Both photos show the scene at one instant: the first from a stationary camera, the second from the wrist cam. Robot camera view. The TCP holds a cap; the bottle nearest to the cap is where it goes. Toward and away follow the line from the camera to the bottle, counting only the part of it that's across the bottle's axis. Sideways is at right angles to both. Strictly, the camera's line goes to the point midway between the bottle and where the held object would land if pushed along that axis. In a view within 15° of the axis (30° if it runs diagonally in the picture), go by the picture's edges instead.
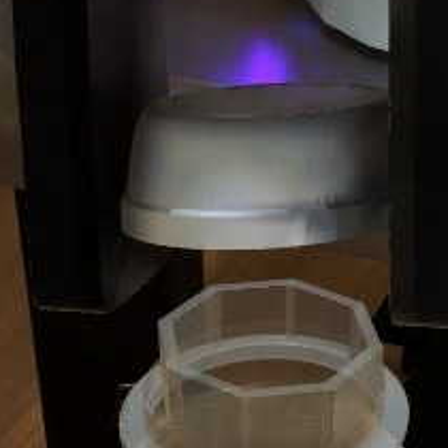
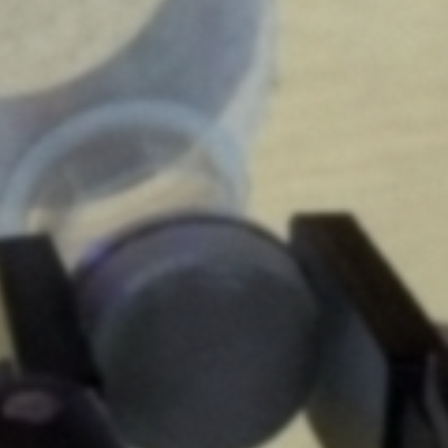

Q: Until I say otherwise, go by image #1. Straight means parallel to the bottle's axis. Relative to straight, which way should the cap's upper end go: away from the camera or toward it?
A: Its upper end should go toward the camera.
